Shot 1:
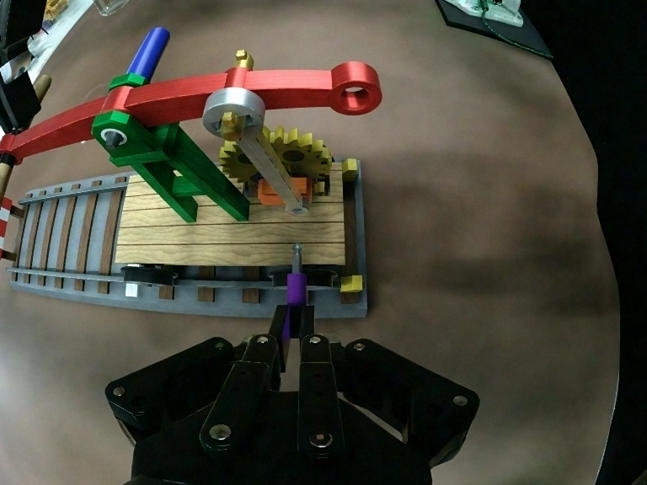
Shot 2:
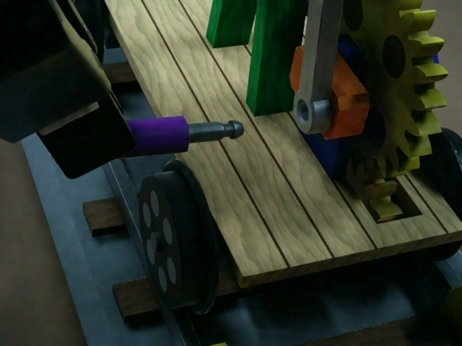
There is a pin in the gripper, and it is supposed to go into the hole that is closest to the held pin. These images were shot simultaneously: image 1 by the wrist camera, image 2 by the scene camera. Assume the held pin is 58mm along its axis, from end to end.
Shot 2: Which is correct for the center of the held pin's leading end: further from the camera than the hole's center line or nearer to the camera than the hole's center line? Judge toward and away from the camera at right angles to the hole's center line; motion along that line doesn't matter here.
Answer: further
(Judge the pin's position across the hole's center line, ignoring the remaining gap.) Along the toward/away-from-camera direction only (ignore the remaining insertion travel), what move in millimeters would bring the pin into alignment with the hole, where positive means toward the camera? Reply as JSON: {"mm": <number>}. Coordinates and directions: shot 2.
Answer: {"mm": 2.2}
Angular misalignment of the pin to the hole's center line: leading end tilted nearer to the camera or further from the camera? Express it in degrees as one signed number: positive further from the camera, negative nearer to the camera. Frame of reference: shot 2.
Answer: 4
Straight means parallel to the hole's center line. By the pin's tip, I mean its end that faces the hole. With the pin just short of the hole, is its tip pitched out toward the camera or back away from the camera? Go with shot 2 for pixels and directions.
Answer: Back away from the camera
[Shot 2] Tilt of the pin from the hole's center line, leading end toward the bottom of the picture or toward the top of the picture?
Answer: down
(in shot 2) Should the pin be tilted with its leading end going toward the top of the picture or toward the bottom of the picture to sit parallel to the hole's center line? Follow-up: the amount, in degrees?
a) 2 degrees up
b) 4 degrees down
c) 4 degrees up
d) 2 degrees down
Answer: c
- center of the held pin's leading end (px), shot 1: [297, 243]
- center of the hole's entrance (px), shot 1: [297, 210]
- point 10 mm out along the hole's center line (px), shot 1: [297, 225]
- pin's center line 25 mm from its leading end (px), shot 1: [296, 283]
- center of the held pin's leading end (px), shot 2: [241, 128]
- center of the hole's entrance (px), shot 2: [302, 111]
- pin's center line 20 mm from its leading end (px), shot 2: [182, 134]
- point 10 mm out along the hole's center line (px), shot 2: [274, 116]
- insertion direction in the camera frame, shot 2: [0.93, -0.17, 0.34]
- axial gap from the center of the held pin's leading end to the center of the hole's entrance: 20.9 mm
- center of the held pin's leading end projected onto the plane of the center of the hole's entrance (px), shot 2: [300, 118]
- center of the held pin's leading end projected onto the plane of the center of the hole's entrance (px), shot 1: [297, 212]
